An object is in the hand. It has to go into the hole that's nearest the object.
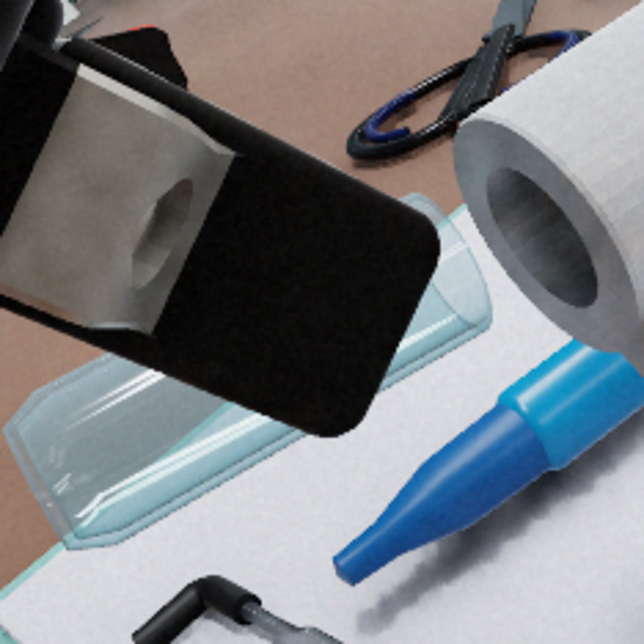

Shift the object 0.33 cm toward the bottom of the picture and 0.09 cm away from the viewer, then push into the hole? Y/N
No. Swing the object's rear end 5° toward the bottom of the picture, pivoting on its leading end. Then make that move, and slide it straight in.
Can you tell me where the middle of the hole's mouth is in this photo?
(539, 238)
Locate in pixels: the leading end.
(446, 262)
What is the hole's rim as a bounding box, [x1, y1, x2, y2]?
[485, 167, 597, 307]
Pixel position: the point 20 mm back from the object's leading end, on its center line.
(272, 359)
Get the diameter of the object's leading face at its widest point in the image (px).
157
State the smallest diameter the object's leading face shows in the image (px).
52
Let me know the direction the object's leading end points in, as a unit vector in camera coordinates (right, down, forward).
[0.86, -0.46, 0.20]
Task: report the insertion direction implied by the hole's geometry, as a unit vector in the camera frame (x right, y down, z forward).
[0.82, -0.54, 0.19]
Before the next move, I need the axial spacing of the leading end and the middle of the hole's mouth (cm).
0.99
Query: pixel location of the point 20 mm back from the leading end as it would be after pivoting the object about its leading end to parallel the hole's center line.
(281, 376)
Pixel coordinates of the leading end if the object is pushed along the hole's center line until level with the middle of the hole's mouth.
(523, 209)
